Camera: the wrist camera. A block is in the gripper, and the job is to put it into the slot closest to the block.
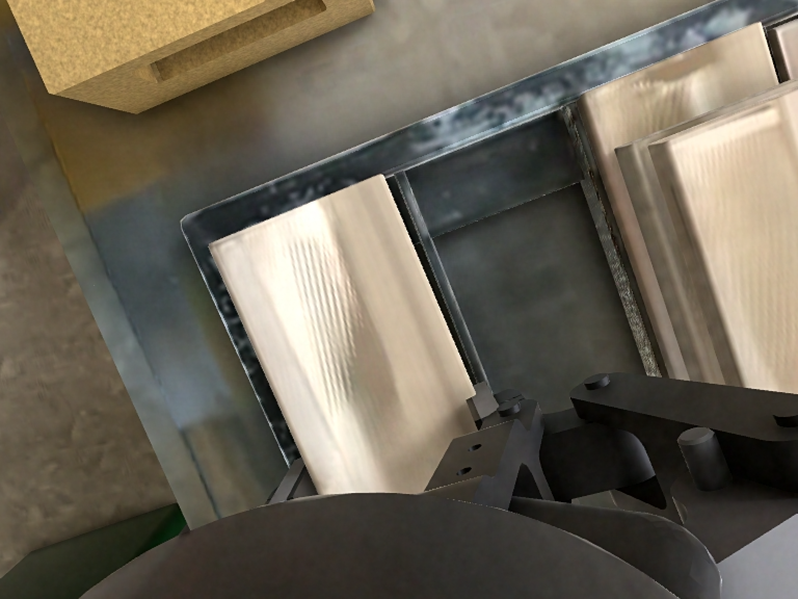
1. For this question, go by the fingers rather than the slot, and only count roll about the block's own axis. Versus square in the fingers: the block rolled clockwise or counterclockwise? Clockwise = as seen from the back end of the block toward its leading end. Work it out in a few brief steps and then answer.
Across its leading end, its midline runs from (210, 246) to (380, 177)
Square in the fingers, that would run from (214, 247) to (380, 174)
So it's rolled about 10° clockwise
=> clockwise
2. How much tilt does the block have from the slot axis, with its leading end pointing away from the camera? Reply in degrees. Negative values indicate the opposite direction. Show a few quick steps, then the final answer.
Leading end at (297, 211)
50 mm back along its center line: (373, 388)
If it were straight, that would be at (368, 386)
The difference has a component of 4.0 px towards the camera
At about 0.95 px/mm, that's 4.0 / 0.95 = 4.2 mm
Its back end leans asin(4.2 / 50) = 5° that way, so its leading end points away from the camera
=> 5
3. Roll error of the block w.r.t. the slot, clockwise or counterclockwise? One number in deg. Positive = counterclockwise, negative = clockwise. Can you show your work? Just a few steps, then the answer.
Across its leading end, its midline runs from (210, 246) to (380, 177)
Matched to the slot, that would run from (216, 247) to (380, 174)
So it's rolled about 15° clockwise
=> -15
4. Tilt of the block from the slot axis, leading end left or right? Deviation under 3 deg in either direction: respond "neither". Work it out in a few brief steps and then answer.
Leading end at (297, 211)
50 mm back along its center line: (373, 388)
If it were straight, that would be at (368, 386)
The difference has a component of 4.7 px right
At about 3.79 px/mm, that's 4.7 / 3.79 = 1.2 mm
Its back end leans asin(1.2 / 50) = 1° that way, so its leading end points left
=> neither
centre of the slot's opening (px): (231, 40)
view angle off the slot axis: 73 deg
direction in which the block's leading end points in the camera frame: [-0.39, -0.92, -0.06]
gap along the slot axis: 44.5 mm
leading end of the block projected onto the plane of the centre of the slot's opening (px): (228, 41)
